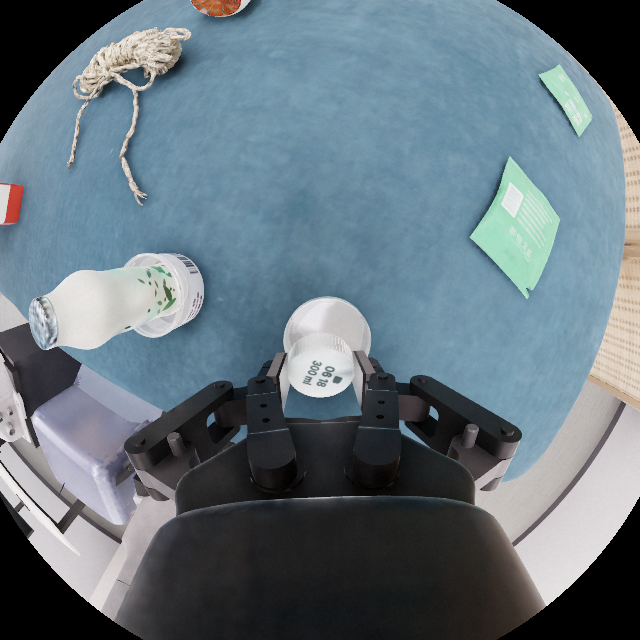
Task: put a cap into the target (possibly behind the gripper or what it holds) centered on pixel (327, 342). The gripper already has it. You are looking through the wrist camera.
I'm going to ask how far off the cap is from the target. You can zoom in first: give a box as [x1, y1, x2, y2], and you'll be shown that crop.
[230, 230, 410, 410]
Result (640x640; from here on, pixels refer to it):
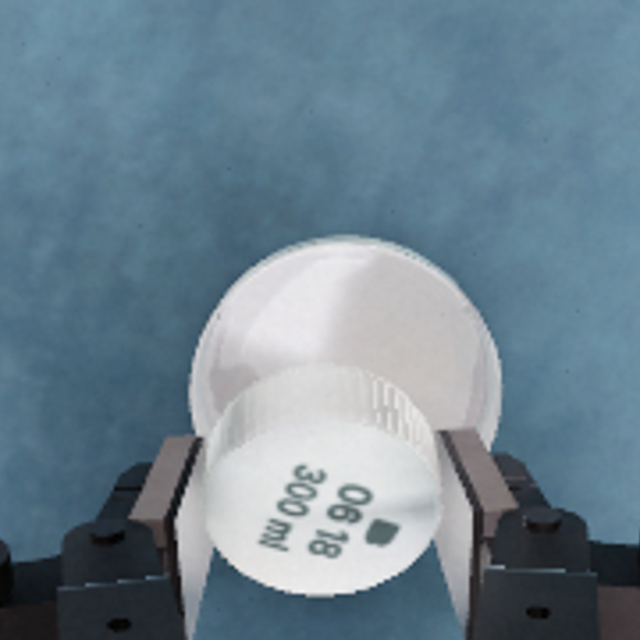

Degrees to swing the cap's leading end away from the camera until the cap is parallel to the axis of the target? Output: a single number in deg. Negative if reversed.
+16

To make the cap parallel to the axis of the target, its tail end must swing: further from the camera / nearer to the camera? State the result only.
Nearer

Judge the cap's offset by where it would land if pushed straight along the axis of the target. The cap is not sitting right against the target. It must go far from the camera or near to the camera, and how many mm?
Near to the camera, by 6.3 mm.

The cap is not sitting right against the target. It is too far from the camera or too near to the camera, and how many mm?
Too far from the camera, by 6.3 mm.

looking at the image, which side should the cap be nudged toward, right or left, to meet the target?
right

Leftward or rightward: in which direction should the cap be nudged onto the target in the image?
Rightward

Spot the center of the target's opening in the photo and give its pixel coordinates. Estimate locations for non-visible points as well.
[346, 400]

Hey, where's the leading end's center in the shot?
[321, 453]

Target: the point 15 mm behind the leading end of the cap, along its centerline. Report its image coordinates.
[323, 507]

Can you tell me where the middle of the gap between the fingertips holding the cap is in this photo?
[323, 496]

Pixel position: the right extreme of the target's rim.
[498, 394]

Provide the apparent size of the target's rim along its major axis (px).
302 px

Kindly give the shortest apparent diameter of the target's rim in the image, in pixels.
285 px

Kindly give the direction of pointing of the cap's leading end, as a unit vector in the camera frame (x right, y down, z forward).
[-0.02, -0.49, 0.87]

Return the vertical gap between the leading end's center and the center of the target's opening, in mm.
11.0 mm

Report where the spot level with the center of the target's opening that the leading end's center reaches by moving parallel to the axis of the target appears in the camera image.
[321, 432]
